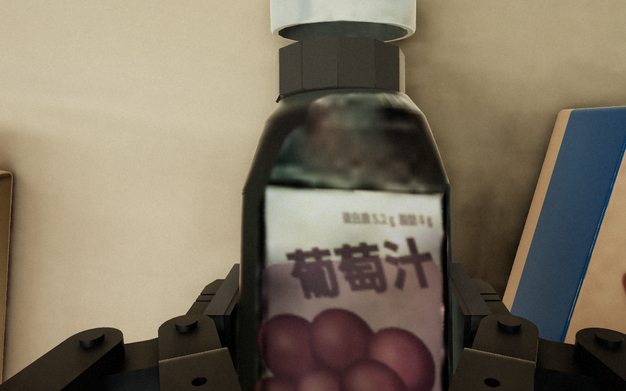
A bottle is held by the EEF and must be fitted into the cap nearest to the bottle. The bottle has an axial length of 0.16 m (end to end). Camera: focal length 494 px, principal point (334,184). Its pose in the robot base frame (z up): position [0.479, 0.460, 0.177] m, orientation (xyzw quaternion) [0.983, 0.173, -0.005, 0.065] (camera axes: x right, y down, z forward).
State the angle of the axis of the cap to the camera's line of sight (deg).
80.2
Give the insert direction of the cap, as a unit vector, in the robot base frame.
[-0.33, 0.94, 0.00]
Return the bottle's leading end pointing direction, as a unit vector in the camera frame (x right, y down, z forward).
[-0.01, -1.00, 0.03]
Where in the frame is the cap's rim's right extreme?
(407,33)
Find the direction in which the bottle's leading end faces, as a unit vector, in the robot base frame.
[-0.35, 0.92, -0.16]
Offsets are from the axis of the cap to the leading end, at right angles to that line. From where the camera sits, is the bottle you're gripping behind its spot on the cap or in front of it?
In front
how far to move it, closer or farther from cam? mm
farther, 6 mm
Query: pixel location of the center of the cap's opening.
(342,33)
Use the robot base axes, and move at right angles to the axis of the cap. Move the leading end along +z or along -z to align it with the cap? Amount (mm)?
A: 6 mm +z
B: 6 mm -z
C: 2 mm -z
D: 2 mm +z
B
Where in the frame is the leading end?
(339,57)
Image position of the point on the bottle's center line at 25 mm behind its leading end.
(340,143)
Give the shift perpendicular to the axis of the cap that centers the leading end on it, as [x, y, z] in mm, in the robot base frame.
[0.7, 0.3, -6.0]
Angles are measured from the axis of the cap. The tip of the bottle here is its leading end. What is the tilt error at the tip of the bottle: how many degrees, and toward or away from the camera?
9.0° away from the camera
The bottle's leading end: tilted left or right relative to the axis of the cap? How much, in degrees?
1.0° left
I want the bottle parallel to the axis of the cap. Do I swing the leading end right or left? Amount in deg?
1.0° right
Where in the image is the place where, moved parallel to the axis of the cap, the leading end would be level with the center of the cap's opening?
(339,30)
